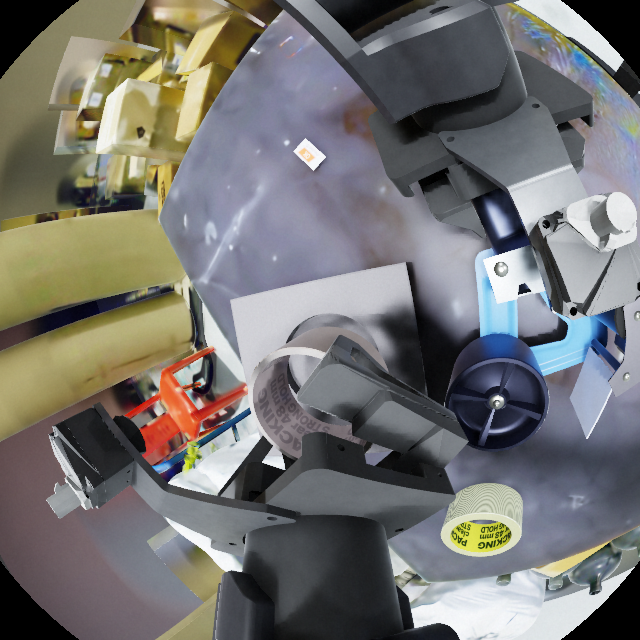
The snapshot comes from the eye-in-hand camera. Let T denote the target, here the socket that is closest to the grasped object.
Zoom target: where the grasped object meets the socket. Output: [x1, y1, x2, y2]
[240, 250, 480, 490]
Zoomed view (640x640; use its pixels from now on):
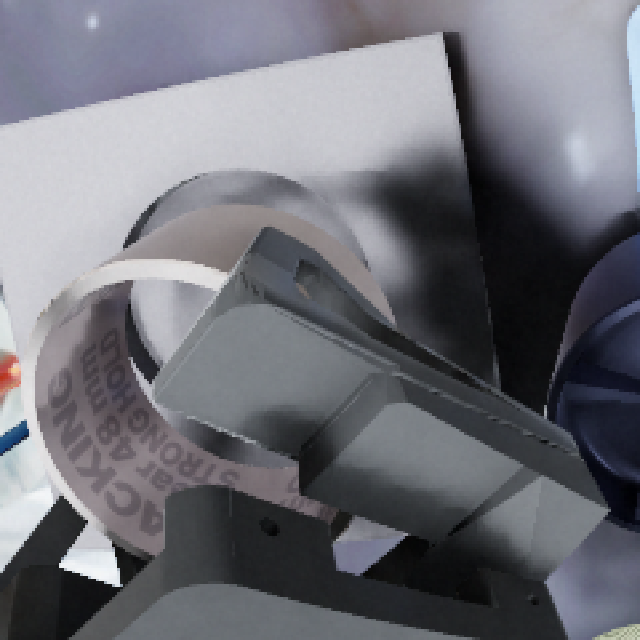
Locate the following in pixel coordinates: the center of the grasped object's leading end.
[248, 352]
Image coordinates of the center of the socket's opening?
[239, 303]
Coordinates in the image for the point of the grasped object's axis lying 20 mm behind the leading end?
[223, 384]
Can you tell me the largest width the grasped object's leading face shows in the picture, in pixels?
302
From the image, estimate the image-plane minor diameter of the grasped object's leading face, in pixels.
259
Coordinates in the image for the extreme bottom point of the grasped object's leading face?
[254, 477]
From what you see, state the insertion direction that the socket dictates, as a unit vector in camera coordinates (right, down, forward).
[0.24, -0.07, 0.97]
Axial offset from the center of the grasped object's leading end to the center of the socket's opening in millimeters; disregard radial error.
Hard to tell at this size: about 16 to 41 mm. A closer look would settle it.
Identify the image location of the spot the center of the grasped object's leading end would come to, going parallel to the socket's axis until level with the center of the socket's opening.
[268, 324]
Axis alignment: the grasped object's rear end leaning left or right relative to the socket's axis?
left
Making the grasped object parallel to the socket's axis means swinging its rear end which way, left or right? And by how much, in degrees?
7° right
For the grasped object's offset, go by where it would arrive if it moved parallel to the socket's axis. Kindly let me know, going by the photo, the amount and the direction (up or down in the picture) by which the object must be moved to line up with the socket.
Up, 6.4 mm
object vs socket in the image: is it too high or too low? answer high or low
low
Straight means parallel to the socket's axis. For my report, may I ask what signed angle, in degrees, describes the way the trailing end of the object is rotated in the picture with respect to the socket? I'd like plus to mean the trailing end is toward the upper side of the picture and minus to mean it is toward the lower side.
-9°
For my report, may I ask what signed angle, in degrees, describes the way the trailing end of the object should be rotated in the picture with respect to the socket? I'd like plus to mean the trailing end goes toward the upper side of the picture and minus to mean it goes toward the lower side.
+9°
